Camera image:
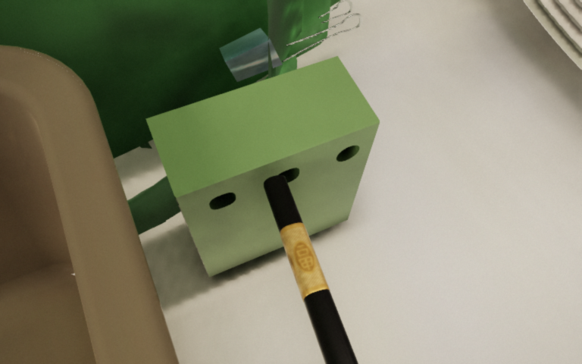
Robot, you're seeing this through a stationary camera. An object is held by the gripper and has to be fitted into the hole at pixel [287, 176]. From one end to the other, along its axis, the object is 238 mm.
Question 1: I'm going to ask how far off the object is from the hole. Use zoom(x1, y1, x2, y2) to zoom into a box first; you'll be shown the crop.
zoom(200, 130, 340, 270)
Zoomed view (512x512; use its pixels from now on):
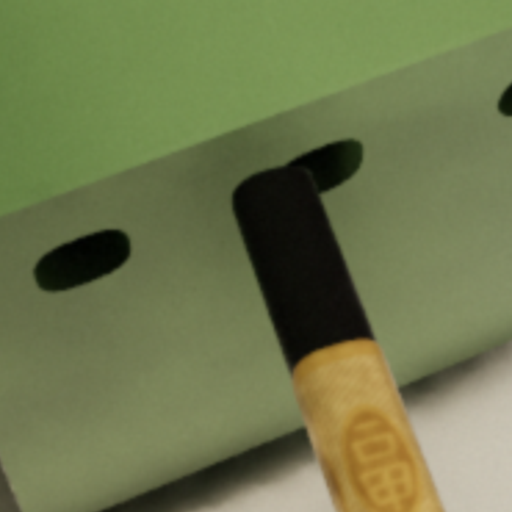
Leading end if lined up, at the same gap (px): (338, 210)
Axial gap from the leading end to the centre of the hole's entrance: 4 mm
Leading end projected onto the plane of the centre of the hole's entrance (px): (250, 146)
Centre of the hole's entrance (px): (318, 171)
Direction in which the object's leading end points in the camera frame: [-0.31, -0.77, 0.56]

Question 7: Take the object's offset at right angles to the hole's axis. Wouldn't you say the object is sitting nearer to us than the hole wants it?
Yes

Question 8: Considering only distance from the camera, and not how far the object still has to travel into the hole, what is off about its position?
It is too close to the camera

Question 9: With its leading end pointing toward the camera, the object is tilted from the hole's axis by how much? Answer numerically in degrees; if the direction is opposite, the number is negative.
-9

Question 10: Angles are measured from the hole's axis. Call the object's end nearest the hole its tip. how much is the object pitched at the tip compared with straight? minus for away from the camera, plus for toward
-9°
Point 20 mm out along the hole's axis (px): (419, 369)

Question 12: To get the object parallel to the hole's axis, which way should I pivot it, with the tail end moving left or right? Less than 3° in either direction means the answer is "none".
Right

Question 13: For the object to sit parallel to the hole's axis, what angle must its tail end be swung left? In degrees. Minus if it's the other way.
-5
